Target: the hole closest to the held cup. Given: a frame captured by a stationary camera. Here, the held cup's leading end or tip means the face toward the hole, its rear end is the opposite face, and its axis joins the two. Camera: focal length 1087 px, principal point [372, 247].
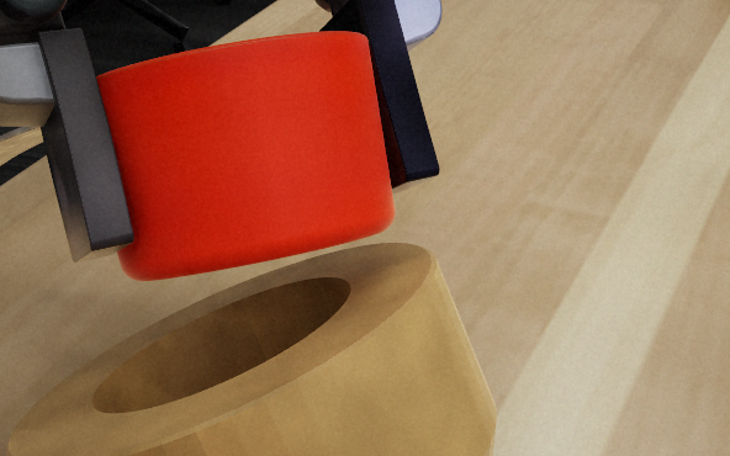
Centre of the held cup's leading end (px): [263, 254]
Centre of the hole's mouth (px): [222, 340]
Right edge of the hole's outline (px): [349, 282]
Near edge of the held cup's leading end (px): [276, 260]
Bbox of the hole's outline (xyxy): [92, 277, 350, 413]
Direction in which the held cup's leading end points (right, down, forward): [0.19, 0.98, 0.07]
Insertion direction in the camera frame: [0.38, 0.90, 0.22]
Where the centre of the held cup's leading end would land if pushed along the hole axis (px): [290, 315]
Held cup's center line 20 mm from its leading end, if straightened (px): [219, 154]
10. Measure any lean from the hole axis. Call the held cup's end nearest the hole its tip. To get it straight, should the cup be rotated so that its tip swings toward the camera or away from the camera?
Away from the camera
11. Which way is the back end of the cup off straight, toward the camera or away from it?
Away from the camera, by 7.2°.
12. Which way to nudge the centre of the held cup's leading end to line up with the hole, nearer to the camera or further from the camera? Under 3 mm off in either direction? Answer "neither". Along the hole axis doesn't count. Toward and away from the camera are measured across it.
Further
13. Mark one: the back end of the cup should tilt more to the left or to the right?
left
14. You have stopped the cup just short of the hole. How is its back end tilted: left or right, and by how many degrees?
Right, 12.6°
